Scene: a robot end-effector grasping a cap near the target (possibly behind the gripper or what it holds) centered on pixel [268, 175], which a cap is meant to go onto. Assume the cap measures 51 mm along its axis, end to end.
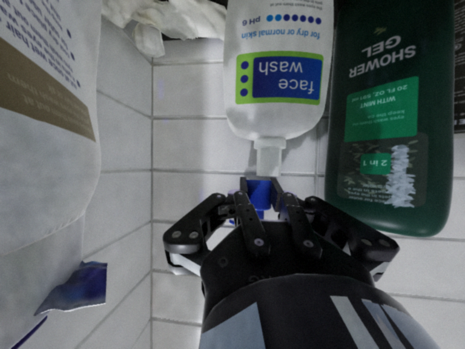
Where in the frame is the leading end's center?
(258,180)

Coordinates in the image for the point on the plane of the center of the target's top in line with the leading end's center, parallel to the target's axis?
(258,175)

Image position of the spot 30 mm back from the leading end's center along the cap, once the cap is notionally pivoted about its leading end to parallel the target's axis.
(257,206)
